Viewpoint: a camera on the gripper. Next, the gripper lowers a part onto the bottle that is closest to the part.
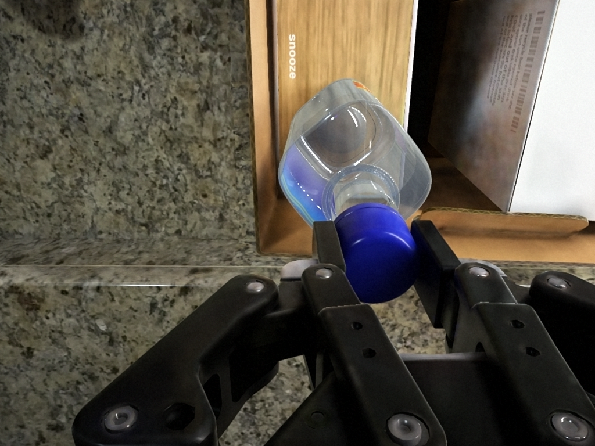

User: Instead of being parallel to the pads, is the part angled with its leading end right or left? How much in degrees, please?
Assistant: 0°
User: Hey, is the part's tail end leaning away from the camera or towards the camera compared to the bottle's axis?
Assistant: away
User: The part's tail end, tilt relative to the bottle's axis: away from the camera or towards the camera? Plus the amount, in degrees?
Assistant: 6° away
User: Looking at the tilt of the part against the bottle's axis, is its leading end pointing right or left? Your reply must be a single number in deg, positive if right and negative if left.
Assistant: -2
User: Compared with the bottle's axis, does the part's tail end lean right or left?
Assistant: right
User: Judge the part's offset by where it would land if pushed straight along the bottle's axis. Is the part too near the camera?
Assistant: No
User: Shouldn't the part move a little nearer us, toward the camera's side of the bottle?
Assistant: Yes
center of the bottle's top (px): x=365, y=220
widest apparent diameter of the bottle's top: 68 px
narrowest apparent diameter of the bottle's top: 61 px
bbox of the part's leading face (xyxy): [326, 202, 407, 272]
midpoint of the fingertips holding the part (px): x=369, y=243
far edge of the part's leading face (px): x=375, y=271
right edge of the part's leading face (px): x=407, y=228
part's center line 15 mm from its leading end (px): x=374, y=260
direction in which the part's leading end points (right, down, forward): [-0.03, -0.46, 0.89]
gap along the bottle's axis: 4.1 mm
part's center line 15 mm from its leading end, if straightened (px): x=371, y=256
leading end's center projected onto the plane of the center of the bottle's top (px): x=366, y=234
